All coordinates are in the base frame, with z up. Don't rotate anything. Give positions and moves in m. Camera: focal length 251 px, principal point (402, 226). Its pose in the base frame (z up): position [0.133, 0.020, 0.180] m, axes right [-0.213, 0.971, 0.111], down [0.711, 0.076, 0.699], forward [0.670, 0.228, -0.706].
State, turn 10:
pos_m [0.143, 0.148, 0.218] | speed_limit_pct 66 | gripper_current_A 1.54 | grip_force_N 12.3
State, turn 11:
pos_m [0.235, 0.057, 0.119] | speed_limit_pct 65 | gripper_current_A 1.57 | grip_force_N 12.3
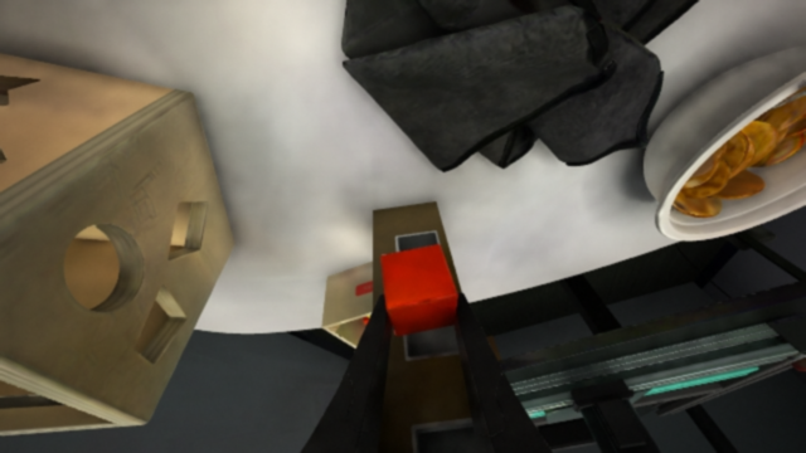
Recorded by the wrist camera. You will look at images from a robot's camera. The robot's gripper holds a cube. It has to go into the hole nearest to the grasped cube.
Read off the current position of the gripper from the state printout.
[0.235, 0.057, 0.119]
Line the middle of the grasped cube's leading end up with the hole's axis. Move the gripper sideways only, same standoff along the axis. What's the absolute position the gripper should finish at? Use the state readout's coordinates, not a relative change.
[0.233, 0.062, 0.119]
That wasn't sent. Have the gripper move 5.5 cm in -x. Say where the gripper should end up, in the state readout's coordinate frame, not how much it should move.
[0.180, 0.057, 0.119]
